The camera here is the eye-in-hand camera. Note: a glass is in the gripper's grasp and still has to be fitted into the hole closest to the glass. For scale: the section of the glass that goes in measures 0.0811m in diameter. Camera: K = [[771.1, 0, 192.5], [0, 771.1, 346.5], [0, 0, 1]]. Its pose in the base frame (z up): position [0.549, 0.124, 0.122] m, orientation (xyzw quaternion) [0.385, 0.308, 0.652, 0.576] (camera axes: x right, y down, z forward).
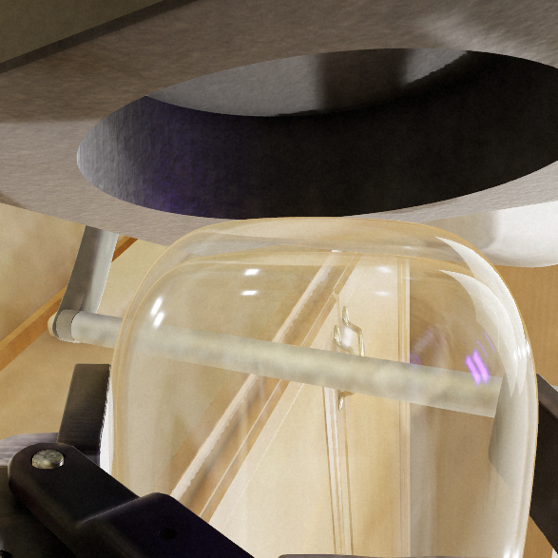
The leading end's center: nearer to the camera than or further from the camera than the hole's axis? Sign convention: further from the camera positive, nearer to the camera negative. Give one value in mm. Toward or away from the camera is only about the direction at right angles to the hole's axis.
23.1

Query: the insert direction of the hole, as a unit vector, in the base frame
[0.58, 0.11, -0.81]

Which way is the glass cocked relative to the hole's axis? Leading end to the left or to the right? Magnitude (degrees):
right, 5°

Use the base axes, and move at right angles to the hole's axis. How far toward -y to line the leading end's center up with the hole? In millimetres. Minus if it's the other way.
1.4

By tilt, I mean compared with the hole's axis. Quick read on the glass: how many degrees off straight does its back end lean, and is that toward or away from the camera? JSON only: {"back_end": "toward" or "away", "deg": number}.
{"back_end": "away", "deg": 6}

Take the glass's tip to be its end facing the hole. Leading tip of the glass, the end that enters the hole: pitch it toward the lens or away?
Away

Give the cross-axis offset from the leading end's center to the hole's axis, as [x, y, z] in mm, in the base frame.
[-18.7, -1.4, -13.5]

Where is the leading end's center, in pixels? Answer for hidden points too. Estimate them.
[319, 229]

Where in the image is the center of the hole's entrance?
[324, 161]

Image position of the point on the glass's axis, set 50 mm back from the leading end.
[311, 475]

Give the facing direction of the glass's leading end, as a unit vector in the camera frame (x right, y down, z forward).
[0.03, -1.00, -0.05]

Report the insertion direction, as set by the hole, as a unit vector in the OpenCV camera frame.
[-0.03, -1.00, 0.07]

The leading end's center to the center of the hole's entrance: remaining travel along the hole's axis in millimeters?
6.8 mm

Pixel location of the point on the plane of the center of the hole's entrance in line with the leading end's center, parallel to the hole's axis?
[318, 196]

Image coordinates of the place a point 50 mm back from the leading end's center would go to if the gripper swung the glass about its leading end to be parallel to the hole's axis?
[331, 479]

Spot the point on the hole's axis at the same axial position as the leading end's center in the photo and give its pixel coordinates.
[326, 200]
